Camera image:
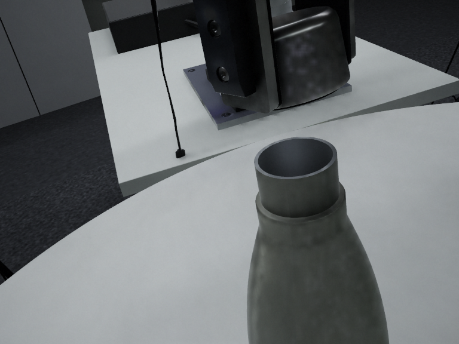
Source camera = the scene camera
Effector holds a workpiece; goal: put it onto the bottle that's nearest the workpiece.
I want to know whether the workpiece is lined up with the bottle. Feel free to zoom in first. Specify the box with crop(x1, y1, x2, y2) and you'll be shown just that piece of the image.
crop(210, 0, 440, 230)
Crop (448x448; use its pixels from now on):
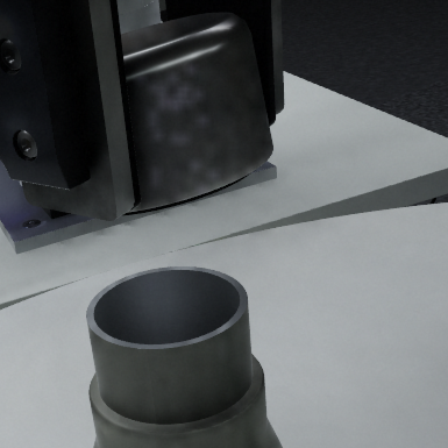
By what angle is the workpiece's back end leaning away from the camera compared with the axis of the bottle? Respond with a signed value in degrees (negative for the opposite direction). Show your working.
Leading end at (168, 181)
20 mm back along its center line: (141, 75)
If it were straight, that would be at (156, 75)
The difference has a component of 4.5 px away from the camera
At about 1.63 px/mm, that's 4.5 / 1.63 = 2.8 mm
Its back end leans asin(2.8 / 20) = 8° that way, so its leading end points toward the camera
Answer: 8
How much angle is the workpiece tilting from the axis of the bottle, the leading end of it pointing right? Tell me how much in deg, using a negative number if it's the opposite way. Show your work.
Leading end at (168, 181)
20 mm back along its center line: (141, 75)
If it were straight, that would be at (156, 75)
The difference has a component of 14.3 px left
At about 5.74 px/mm, that's 14.3 / 5.74 = 2.5 mm
Its back end leans asin(2.5 / 20) = 7° that way, so its leading end points right
Answer: 7
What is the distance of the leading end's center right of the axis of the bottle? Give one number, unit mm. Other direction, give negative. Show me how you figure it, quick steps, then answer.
Leading end at (168, 181), bottle at (165, 304)
Gap along the axis ≈ 25.5 mm
Pushed straight on, it lands at (181, 300)
Its miss has a component of 16.1 px right
Scale that way ≈ 5.08 px/mm
Offset = 16.1 / 5.08 = 3.2 mm
Answer: 3.2
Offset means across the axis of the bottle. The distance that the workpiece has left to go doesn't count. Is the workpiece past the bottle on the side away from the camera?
Yes
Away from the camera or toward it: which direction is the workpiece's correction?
Toward the camera.
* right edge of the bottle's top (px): (248, 294)
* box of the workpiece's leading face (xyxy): [67, 145, 274, 221]
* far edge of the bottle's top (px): (161, 267)
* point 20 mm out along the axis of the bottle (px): (154, 212)
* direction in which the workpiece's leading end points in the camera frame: [0.29, 0.89, 0.36]
